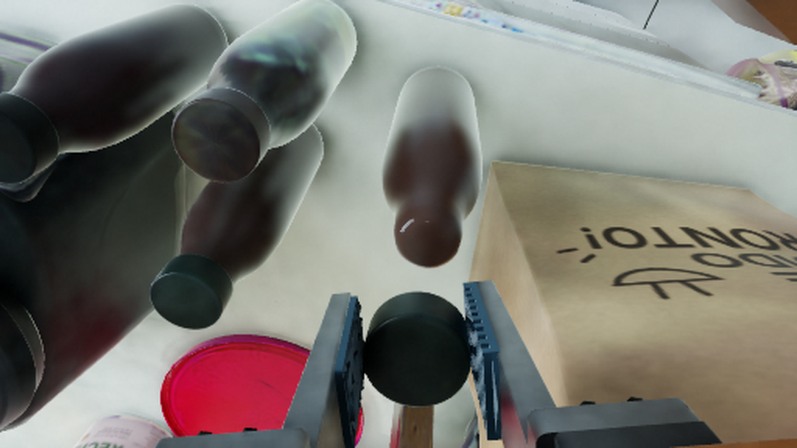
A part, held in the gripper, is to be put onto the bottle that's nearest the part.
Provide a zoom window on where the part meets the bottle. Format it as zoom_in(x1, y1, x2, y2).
zoom_in(310, 140, 580, 410)
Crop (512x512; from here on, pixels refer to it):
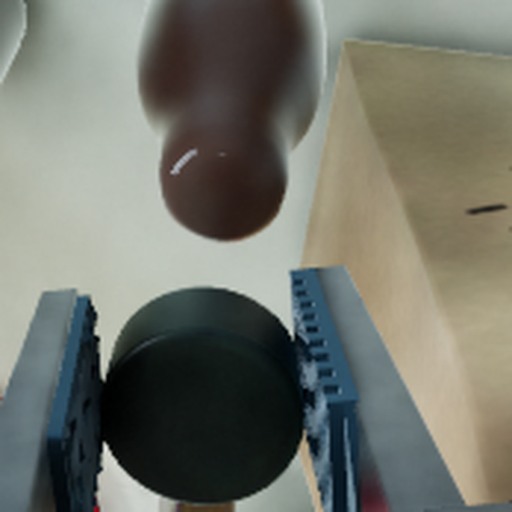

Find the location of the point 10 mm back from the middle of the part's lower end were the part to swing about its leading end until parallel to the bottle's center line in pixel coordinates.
(202, 414)

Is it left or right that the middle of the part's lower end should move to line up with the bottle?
right

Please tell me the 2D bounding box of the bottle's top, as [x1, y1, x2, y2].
[170, 154, 274, 241]

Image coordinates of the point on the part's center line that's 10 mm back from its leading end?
(202, 404)

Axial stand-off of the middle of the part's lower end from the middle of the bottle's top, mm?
45 mm

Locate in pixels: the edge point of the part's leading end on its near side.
(211, 284)

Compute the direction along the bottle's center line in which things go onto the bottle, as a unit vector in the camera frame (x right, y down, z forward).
[0.08, -0.51, 0.85]

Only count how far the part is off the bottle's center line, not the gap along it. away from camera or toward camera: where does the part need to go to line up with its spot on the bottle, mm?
toward camera, 4 mm

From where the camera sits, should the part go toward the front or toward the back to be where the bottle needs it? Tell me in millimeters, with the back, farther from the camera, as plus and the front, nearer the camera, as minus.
-4 mm

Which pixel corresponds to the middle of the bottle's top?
(222, 199)

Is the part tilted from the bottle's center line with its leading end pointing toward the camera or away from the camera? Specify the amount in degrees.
away, 11 degrees

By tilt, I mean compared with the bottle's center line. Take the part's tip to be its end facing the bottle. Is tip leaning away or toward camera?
away

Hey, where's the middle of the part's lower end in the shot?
(205, 370)
